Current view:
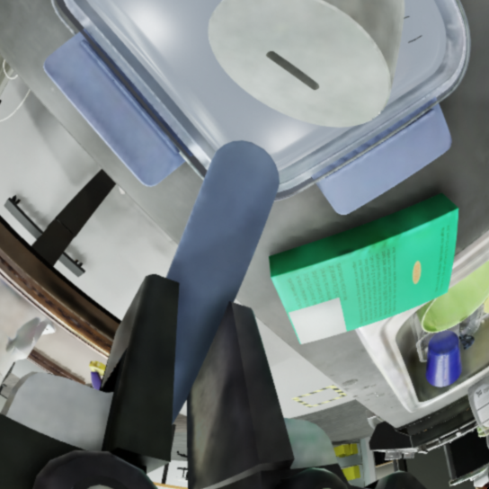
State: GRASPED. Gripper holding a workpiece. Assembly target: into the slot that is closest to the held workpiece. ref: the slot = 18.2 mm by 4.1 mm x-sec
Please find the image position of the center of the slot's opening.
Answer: (293, 70)
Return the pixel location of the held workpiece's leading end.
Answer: (256, 146)
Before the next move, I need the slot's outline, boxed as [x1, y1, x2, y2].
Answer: [264, 49, 321, 91]
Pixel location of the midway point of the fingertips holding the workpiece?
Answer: (182, 322)
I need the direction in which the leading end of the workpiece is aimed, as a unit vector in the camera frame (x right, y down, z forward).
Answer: [0.37, -0.90, 0.23]
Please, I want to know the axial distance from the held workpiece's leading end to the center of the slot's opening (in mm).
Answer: 27.5
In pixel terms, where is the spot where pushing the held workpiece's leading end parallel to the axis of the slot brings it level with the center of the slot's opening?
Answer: (295, 66)
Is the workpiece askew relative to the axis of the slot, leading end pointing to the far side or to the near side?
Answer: far side
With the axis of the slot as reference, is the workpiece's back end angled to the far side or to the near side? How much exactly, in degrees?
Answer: 9° to the near side
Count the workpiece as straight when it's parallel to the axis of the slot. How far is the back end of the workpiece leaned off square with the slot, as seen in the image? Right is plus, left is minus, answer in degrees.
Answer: 6°
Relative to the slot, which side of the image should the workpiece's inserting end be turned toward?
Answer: Right
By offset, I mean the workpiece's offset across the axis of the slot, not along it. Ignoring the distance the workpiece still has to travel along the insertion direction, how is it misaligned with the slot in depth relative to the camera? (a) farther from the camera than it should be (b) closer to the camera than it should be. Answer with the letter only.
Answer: b
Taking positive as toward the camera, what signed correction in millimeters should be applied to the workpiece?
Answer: -2.1 mm
